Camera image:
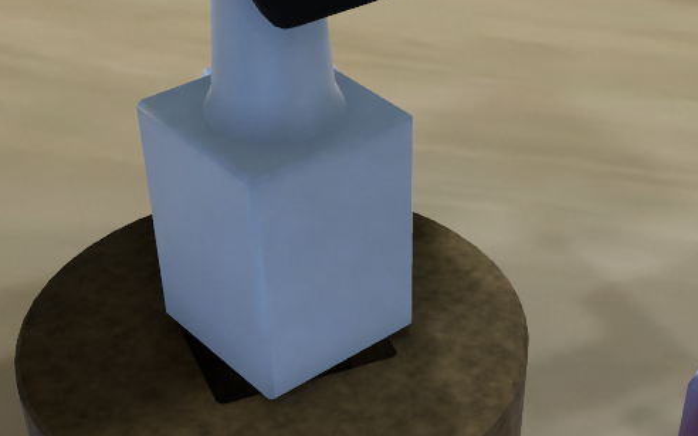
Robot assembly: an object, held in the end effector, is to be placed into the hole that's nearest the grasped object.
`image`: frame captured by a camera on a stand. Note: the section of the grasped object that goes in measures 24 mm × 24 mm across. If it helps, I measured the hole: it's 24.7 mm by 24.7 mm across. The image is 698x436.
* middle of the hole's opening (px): (279, 324)
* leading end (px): (289, 319)
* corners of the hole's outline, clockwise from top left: (163, 294), (331, 254), (399, 355), (218, 405)
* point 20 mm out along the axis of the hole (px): (271, 201)
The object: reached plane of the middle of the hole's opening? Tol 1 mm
yes
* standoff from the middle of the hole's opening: 0.5 mm
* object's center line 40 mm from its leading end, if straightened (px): (275, 52)
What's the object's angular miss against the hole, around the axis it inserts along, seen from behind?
17.1 degrees counterclockwise
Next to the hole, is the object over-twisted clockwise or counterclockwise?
counterclockwise
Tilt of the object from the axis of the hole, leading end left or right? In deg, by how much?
right, 0.7°
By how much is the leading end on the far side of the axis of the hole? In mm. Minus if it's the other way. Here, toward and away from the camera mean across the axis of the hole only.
0.3
